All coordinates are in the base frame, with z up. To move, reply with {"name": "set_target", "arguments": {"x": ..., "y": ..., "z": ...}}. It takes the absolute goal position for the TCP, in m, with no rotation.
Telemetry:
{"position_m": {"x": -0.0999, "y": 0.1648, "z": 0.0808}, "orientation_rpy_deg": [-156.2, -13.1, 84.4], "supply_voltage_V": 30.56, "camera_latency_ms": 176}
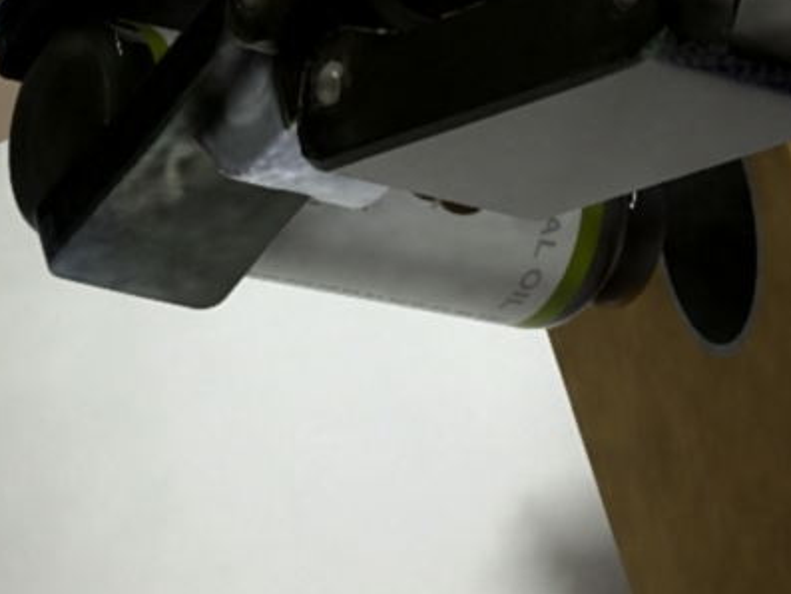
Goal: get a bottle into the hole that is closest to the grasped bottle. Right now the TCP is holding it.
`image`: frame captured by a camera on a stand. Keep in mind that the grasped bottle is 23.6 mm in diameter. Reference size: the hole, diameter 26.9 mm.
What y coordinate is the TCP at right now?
0.1648
